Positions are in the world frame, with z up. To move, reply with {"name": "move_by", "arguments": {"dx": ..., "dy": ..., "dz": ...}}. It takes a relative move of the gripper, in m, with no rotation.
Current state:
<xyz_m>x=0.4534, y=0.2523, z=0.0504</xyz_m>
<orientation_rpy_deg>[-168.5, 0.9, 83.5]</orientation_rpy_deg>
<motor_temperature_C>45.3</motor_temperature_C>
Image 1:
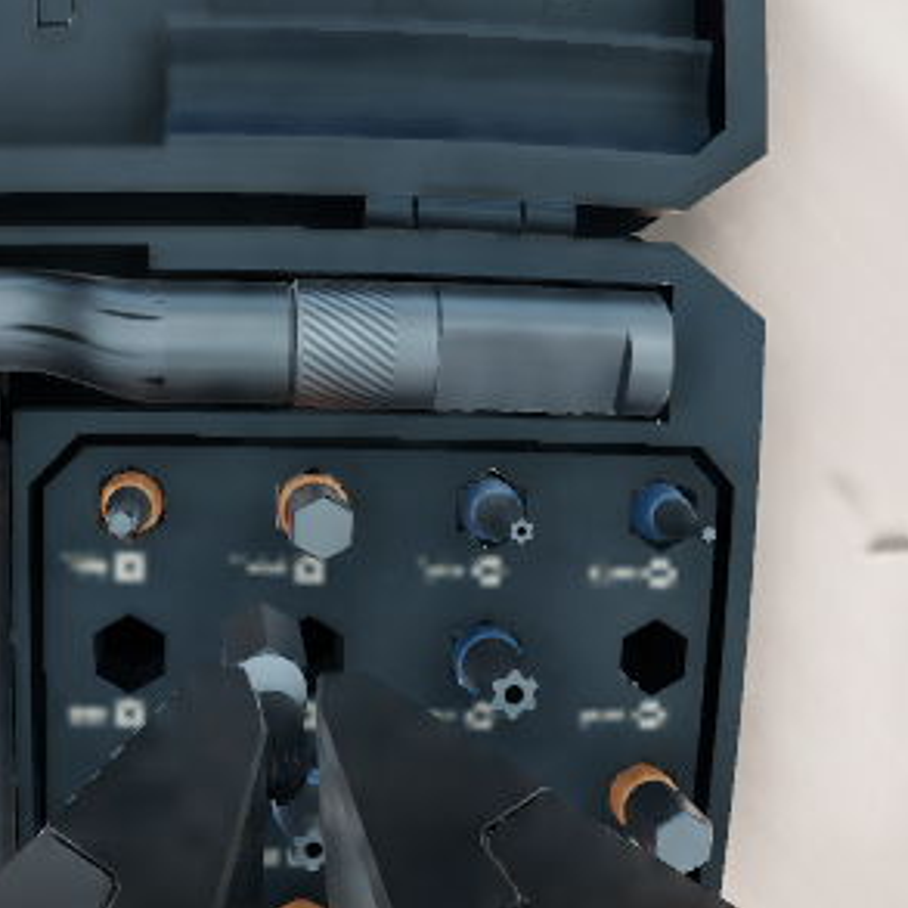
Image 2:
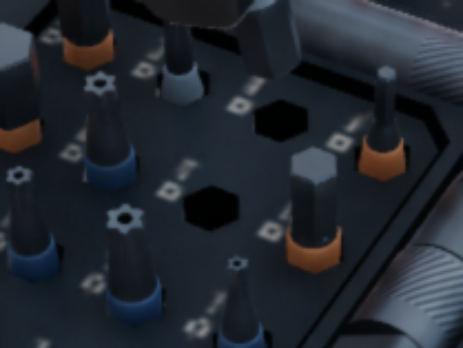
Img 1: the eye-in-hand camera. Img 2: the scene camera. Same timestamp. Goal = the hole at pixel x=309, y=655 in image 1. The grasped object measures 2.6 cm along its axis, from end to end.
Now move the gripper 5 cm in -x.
{"name": "move_by", "arguments": {"dx": -0.0500, "dy": 0.0000, "dz": 0.0000}}
